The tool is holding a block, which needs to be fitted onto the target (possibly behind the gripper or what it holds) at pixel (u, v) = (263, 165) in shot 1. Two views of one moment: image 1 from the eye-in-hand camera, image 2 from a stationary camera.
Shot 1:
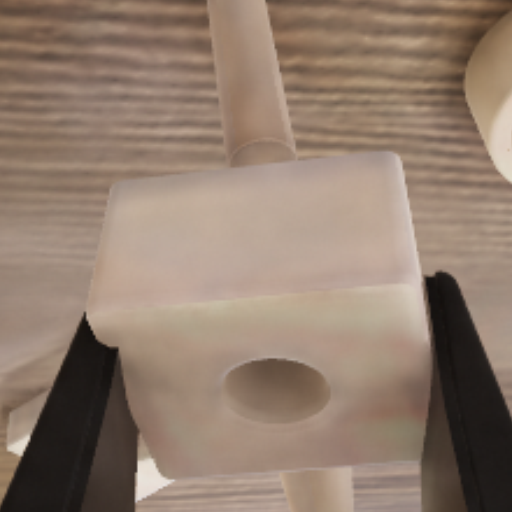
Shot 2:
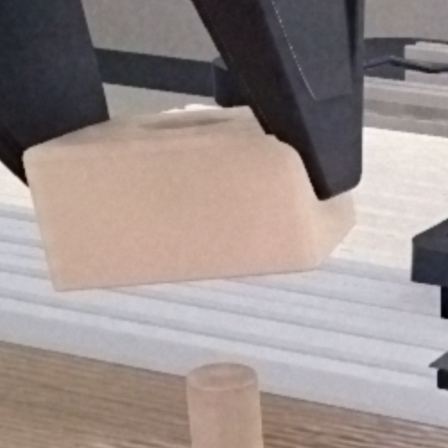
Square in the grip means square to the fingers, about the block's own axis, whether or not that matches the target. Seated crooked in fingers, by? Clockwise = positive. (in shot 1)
-10°

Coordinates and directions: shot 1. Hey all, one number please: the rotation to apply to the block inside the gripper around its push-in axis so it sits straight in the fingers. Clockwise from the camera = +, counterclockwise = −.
10°

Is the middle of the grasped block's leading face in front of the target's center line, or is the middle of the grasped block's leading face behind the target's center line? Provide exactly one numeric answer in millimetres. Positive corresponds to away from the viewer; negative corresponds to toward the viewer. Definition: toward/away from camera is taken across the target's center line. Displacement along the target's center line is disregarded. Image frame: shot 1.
-2.1

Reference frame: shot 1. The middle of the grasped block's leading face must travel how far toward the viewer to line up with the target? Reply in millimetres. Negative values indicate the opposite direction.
-2.1

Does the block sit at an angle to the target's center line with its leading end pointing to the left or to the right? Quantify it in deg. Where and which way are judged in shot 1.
8 degrees right

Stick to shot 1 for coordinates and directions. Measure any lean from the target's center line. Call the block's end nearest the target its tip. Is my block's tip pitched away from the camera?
Yes.

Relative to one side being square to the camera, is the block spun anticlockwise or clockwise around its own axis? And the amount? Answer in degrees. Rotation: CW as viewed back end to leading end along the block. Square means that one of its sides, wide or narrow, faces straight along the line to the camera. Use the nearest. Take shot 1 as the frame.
11 degrees anticlockwise

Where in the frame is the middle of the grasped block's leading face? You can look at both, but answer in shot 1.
(276, 256)

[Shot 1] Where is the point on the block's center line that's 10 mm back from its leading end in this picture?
(276, 339)

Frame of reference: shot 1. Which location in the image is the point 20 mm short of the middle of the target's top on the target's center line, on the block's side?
(287, 311)

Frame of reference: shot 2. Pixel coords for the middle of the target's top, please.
(221, 374)

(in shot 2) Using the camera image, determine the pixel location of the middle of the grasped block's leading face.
(216, 254)

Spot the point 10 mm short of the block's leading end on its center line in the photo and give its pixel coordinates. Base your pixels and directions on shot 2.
(200, 171)

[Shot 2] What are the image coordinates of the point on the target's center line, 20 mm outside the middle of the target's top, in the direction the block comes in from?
(209, 216)

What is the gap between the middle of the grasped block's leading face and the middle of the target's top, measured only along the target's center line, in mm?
14.7

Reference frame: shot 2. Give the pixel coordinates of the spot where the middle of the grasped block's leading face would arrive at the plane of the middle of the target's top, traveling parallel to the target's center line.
(225, 368)

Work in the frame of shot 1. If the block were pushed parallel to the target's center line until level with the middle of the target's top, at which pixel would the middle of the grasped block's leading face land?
(259, 154)
